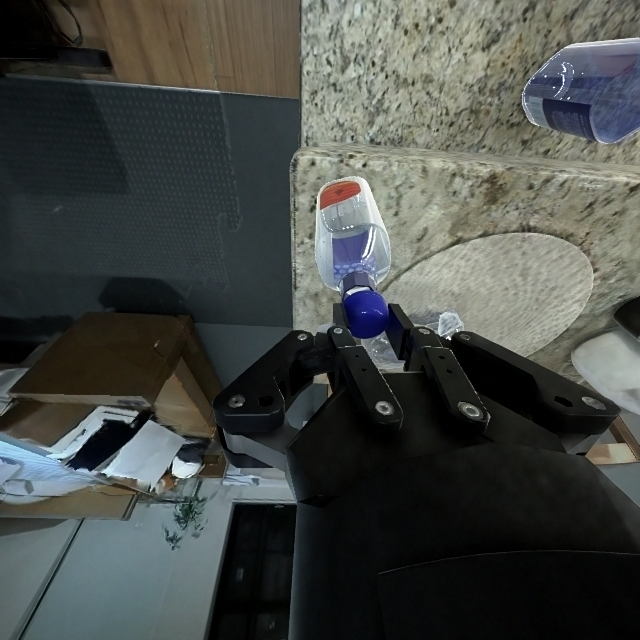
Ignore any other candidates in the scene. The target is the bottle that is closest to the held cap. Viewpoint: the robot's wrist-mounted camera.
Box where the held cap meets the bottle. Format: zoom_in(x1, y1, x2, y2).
zoom_in(320, 250, 420, 350)
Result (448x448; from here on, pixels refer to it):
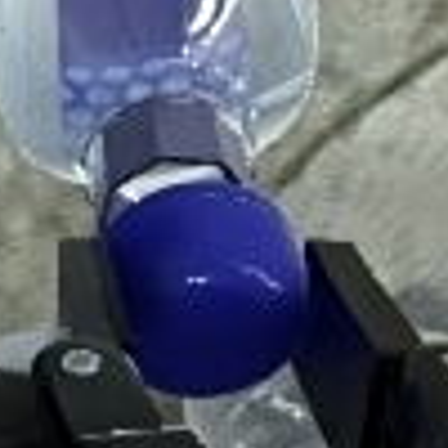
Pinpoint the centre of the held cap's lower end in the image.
[192, 251]
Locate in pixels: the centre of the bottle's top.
[175, 217]
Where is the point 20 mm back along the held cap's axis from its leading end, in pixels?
[210, 343]
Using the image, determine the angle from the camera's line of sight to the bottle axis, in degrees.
42 deg
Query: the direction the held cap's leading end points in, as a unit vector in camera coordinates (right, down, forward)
[-0.01, -0.72, 0.70]
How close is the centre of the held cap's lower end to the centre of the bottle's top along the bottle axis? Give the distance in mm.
8 mm
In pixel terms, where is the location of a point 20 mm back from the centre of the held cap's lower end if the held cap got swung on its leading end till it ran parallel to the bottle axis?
[208, 343]
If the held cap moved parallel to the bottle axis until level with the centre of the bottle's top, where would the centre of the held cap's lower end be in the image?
[186, 216]
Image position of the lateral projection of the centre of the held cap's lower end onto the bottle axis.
[180, 252]
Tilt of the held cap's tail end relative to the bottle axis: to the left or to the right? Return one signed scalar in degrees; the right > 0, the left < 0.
1
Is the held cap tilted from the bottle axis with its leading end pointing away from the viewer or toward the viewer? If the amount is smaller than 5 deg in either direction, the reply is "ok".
ok
